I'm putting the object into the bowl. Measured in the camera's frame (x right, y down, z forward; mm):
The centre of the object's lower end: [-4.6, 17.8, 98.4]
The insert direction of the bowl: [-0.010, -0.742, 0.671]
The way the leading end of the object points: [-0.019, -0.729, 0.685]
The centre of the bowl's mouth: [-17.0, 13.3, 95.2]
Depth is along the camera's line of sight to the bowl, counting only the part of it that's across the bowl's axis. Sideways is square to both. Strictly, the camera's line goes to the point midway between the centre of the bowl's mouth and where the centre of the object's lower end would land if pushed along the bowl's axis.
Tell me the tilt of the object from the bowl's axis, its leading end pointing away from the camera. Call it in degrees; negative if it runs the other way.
1
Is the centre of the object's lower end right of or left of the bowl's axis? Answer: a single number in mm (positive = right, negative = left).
12.9
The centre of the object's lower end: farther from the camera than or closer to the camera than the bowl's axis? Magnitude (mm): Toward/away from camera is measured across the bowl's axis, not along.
farther, 3.8 mm
